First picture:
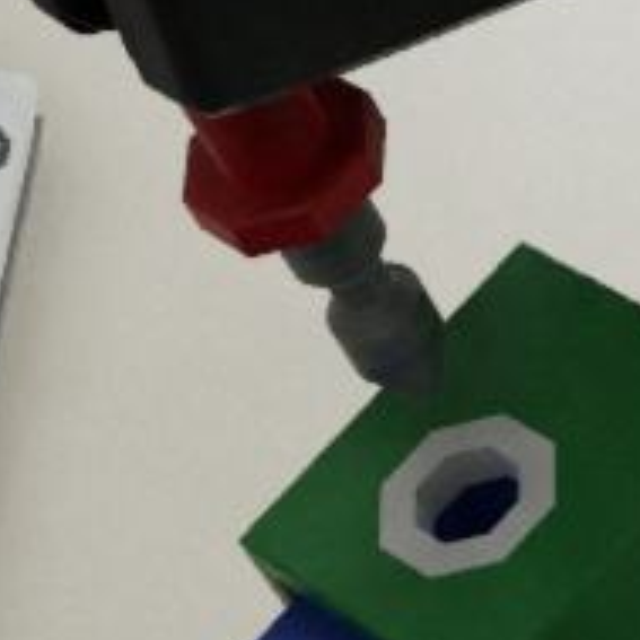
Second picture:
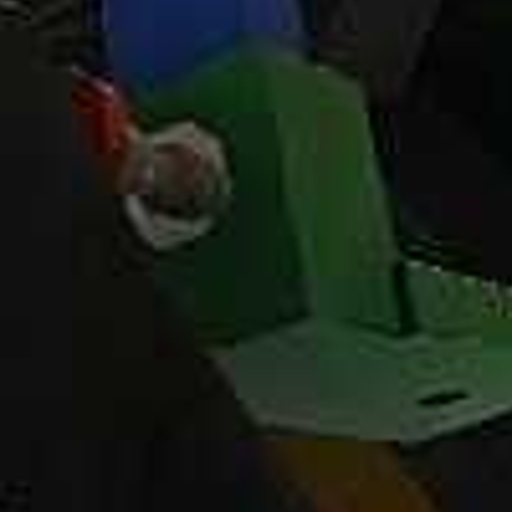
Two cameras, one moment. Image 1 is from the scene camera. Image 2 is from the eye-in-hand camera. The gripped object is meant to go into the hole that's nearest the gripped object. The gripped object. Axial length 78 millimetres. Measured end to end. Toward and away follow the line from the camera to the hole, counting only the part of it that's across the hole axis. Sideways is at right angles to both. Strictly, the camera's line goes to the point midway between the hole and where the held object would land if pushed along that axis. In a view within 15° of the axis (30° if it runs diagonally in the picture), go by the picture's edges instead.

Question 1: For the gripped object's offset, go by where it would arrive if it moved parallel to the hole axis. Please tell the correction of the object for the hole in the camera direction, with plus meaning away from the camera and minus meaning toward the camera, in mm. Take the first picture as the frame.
-7.2 mm
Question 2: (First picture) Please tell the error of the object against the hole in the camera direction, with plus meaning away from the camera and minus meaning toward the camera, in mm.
+7.2 mm
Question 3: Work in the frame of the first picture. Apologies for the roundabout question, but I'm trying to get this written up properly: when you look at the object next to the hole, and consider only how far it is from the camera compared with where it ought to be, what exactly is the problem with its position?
It's too far from the camera
